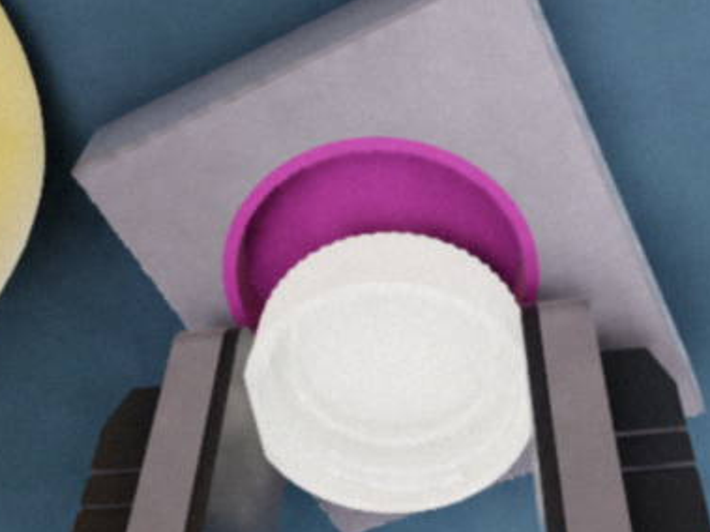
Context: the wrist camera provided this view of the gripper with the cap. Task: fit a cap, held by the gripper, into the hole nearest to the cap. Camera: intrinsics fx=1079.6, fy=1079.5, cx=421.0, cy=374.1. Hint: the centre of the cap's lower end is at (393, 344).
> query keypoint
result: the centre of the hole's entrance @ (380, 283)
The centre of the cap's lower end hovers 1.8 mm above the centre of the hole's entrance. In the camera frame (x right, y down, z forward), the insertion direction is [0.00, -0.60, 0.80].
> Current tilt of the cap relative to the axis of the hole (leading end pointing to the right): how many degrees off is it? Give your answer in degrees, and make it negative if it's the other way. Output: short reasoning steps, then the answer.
Leading end at (393, 344)
10 mm back along its center line: (390, 402)
If it were straight, that would be at (391, 401)
The difference has a component of 1.1 px to the left
At about 9.86 px/mm, that's 1.1 / 9.86 = 0.1 mm
Its back end leans asin(0.1 / 10) = 1° that way, so its leading end points to the right
Answer: 1

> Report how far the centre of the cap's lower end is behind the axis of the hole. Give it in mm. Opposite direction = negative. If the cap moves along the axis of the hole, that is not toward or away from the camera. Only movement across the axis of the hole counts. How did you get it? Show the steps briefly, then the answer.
Leading end at (393, 344), hole at (380, 283)
Gap along the axis ≈ 1.8 mm
Pushed straight in, it lands at (394, 335)
Its miss has a component of 50.5 px away from the viewer
Scale that way ≈ 7.71 px/mm
Offset = 50.5 / 7.71 = 6.5 mm
Answer: 6.5

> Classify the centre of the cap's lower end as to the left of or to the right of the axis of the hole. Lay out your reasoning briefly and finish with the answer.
Leading end at (393, 344), hole at (380, 283)
Gap along the axis ≈ 1.8 mm
Pushed straight in, it lands at (394, 335)
Its miss has a component of 15.9 px to the right
Scale that way ≈ 9.24 px/mm
Offset = 15.9 / 9.24 = 1.7 mm
Answer: right
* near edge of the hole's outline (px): (387, 150)
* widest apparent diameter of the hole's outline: 289 px
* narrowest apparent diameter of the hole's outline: 245 px
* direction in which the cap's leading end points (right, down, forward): [0.02, -0.60, 0.80]
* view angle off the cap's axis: 36°
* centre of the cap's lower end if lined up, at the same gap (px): (380, 293)
